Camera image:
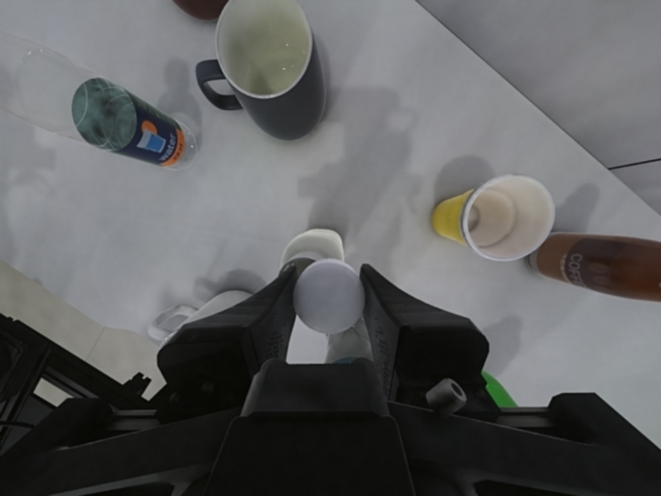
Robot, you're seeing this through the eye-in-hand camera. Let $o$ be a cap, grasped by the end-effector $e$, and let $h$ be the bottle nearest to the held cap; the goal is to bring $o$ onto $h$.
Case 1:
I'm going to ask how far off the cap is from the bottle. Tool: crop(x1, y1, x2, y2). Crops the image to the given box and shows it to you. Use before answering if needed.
crop(250, 170, 420, 340)
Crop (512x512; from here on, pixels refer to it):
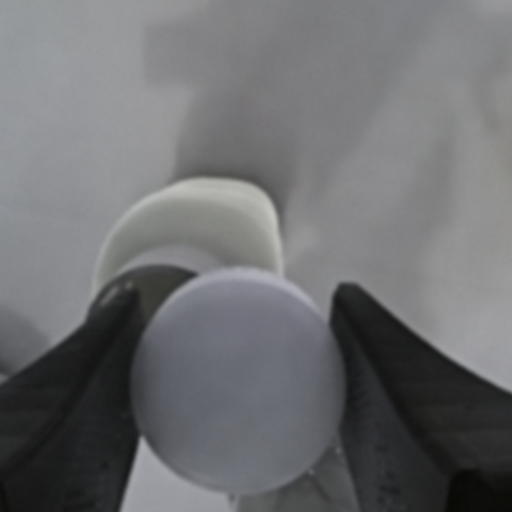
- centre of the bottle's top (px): [161, 342]
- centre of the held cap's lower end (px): [239, 362]
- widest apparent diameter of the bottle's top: 161 px
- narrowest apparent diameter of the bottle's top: 151 px
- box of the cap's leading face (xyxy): [144, 267, 334, 456]
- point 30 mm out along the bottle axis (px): [127, 406]
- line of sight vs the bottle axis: 22 degrees
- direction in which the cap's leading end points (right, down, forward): [0.01, -0.05, 1.00]
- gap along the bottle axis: 2.9 mm
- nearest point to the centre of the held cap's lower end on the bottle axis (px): [159, 347]
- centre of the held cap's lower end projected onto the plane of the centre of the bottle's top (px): [240, 357]

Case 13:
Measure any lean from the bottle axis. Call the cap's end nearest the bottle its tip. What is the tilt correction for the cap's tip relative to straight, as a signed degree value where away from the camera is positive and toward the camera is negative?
-6°

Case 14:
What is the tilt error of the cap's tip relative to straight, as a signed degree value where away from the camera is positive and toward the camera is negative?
+6°
